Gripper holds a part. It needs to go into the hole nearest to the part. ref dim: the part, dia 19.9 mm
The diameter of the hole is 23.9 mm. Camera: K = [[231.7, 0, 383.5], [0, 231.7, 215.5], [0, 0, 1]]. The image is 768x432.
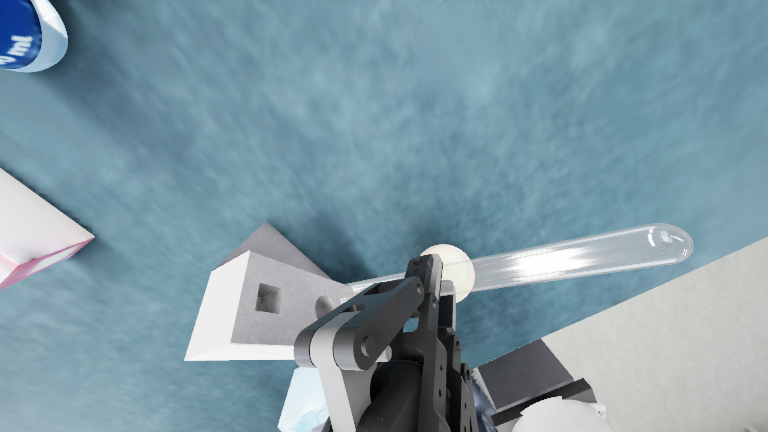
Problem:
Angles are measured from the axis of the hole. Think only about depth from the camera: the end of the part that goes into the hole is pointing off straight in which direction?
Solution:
Away from the camera
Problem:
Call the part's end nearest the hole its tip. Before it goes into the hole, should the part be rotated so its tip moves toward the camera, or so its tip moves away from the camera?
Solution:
It should be rotated so its tip moves toward the camera.
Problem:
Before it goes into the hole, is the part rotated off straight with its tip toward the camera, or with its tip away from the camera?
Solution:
It's rotated with its tip away from the camera.
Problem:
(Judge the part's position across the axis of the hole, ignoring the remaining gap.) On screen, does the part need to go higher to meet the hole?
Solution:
No
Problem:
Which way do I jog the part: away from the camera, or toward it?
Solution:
toward
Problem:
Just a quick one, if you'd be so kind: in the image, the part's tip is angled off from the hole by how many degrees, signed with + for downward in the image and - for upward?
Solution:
-8°
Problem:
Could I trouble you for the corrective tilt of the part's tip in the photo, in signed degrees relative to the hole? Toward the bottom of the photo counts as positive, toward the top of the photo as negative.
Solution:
+8°
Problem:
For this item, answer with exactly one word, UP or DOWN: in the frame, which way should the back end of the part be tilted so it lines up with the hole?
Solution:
UP
